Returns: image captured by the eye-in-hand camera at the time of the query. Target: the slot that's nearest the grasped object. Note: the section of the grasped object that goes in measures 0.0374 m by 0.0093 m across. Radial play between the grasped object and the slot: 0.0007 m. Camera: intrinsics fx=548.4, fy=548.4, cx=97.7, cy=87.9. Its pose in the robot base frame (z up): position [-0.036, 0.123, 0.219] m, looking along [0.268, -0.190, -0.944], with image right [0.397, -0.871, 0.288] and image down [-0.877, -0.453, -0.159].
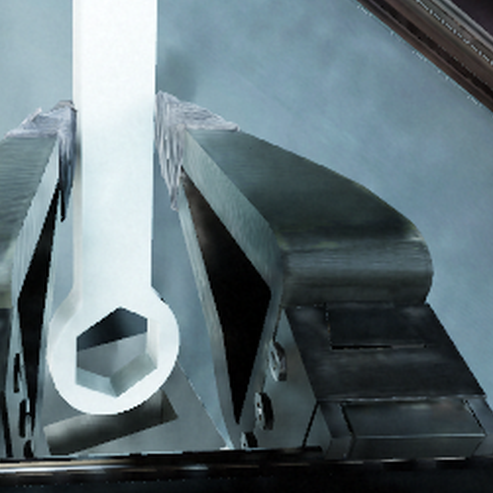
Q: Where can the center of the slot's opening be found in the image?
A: (111, 422)

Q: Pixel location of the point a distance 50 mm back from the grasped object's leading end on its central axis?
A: (113, 239)

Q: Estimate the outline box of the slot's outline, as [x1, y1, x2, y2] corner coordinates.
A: [42, 389, 178, 461]

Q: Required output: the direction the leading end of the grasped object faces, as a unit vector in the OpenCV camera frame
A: [0.00, 0.99, 0.17]

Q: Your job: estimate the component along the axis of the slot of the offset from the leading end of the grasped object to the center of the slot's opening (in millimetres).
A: 8.4 mm

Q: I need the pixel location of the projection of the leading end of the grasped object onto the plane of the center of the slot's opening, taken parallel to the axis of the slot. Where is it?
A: (112, 423)

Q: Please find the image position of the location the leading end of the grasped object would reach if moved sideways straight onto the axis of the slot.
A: (111, 401)

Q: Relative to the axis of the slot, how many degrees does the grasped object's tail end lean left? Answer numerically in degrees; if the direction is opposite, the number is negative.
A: 0

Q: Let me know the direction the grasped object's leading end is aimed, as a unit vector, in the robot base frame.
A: [-0.82, -0.48, -0.31]

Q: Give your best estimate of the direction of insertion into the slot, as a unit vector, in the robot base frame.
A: [-0.73, -0.49, -0.48]

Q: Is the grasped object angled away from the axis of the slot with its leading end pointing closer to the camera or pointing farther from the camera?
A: Closer

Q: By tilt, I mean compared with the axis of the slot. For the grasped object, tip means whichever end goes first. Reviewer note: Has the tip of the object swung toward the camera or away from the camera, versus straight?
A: The tip has swung 11° toward the camera.

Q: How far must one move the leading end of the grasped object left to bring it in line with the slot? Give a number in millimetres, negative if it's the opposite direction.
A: 0.2

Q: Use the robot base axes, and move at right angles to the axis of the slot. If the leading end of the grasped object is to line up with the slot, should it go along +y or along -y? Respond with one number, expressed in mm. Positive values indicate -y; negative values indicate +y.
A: -0.2

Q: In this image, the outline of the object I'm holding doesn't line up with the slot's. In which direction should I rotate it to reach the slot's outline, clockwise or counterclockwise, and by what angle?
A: Counterclockwise, 2°.

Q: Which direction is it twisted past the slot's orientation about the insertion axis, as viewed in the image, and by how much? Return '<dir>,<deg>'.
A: clockwise,2

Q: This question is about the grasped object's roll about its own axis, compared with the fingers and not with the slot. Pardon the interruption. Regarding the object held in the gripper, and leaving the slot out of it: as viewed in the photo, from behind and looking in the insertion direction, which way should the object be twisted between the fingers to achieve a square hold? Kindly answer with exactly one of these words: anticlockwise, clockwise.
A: clockwise

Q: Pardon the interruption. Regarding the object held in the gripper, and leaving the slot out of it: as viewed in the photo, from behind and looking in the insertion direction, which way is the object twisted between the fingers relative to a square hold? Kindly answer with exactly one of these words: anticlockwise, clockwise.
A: anticlockwise

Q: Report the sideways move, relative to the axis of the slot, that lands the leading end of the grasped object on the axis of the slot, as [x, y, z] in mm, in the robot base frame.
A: [0.0, 0.2, -0.2]
